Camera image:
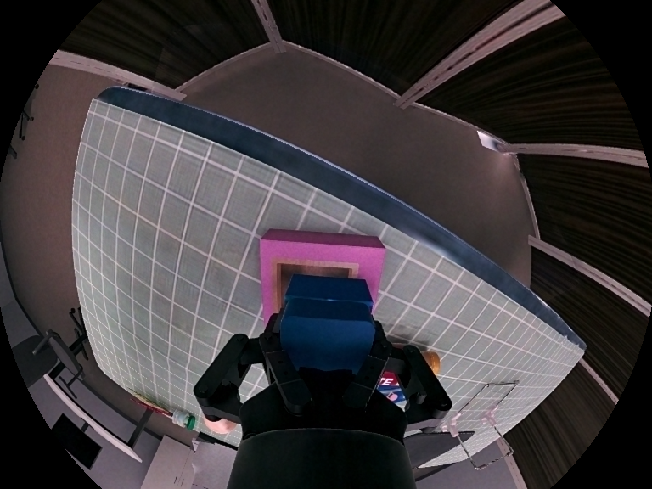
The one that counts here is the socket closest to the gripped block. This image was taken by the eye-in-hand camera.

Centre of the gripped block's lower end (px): (326, 308)
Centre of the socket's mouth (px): (312, 298)
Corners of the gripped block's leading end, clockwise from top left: (292, 273), (366, 279), (355, 336), (291, 332)
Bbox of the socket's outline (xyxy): [276, 262, 352, 328]
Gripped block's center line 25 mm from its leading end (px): (326, 324)
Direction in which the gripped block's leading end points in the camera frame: [0.01, -0.27, 0.96]
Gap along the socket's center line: 6.9 mm
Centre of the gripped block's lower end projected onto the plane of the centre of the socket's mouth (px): (326, 303)
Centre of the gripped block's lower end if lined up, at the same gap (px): (312, 302)
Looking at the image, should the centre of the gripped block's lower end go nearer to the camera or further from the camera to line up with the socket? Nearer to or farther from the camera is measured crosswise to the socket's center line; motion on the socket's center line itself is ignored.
Nearer
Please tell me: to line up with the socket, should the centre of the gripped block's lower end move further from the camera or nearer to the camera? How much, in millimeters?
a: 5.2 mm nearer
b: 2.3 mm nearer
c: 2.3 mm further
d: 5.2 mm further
a
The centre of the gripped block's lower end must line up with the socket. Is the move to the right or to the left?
Left
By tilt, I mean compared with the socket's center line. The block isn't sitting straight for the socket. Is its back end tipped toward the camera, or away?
Toward
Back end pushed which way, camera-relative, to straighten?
Away from the camera.
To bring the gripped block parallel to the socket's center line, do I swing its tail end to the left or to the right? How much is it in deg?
1° right
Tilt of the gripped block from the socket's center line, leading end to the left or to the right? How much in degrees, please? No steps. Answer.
1° right
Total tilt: 3°
